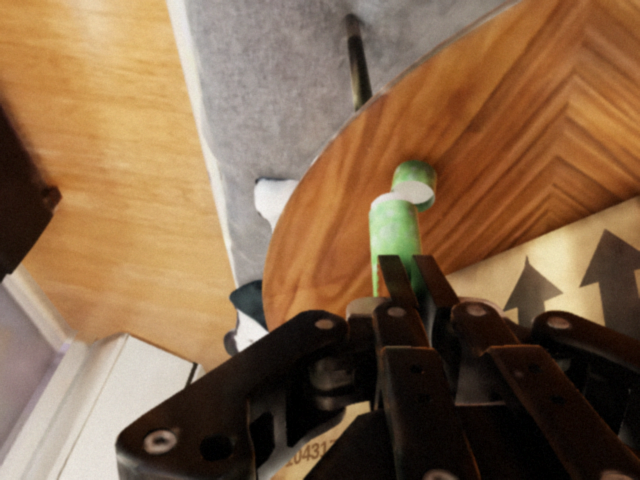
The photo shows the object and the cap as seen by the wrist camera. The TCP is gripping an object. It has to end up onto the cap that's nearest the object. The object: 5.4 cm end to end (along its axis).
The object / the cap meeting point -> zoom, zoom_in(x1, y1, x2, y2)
zoom_in(290, 50, 500, 260)
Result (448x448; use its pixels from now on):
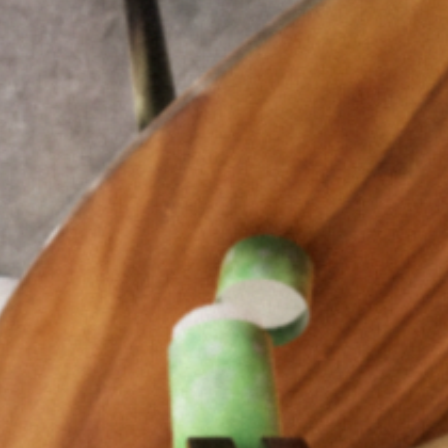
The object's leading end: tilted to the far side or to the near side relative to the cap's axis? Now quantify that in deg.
10 degrees to the near side
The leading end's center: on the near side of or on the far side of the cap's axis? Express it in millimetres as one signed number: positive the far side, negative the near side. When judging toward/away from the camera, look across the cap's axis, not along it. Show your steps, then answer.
Leading end at (217, 327), cap at (263, 297)
Gap along the axis ≈ 20.1 mm
Pushed straight on, it lands at (230, 253)
Its miss has a component of 39.9 px to the near side
Scale that way ≈ 3.93 px/mm
Offset = 39.9 / 3.93 = 10.2 mm
Final answer: -10.2
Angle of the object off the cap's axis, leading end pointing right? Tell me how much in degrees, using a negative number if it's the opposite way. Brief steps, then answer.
Leading end at (217, 327)
20 mm back along its center line: (227, 425)
If it were straight, that would be at (202, 411)
The difference has a component of 26.4 px right
At about 6.08 px/mm, that's 26.4 / 6.08 = 4.3 mm
Its tail end leans asin(4.3 / 20) = 12° that way, so its leading end points left
Final answer: -12
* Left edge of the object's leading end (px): (171, 329)
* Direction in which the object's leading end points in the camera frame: [-0.01, -0.86, 0.51]
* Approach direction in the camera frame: [0.21, -0.74, 0.64]
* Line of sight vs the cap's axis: 43 degrees
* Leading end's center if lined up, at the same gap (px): (252, 372)
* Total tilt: 16 degrees
